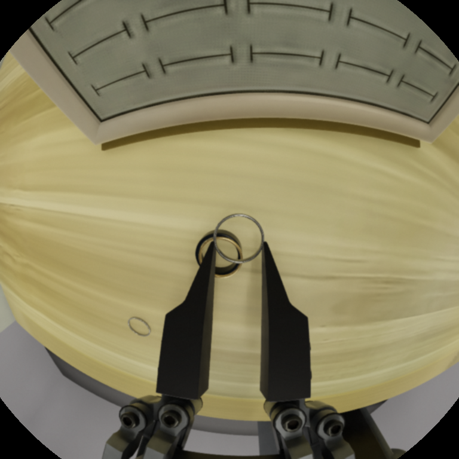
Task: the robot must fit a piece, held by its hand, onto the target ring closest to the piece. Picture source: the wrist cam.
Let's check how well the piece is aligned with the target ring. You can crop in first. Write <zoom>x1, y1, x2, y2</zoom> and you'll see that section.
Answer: <zoom>160, 120, 330, 290</zoom>
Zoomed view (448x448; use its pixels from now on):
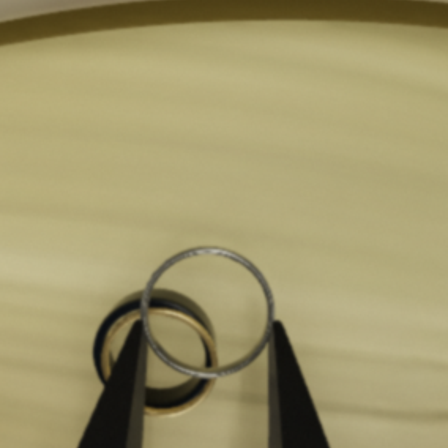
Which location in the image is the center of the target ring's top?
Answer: (158, 366)
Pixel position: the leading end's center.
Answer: (207, 311)
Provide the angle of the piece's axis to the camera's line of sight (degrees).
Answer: 15
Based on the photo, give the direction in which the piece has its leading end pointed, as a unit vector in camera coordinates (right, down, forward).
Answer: [0.06, -0.21, 0.98]
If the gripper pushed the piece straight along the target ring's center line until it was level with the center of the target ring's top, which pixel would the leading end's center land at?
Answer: (208, 298)
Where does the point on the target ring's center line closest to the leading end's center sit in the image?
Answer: (153, 383)
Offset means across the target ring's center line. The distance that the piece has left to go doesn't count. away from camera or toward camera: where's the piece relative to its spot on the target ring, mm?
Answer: toward camera, 14.4 mm
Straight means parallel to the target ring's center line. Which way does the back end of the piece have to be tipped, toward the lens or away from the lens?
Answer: Away from the lens
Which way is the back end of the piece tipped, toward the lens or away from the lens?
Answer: Toward the lens
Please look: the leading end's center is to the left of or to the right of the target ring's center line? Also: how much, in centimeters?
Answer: 0.62 cm right
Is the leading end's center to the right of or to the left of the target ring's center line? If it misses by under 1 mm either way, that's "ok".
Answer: Right
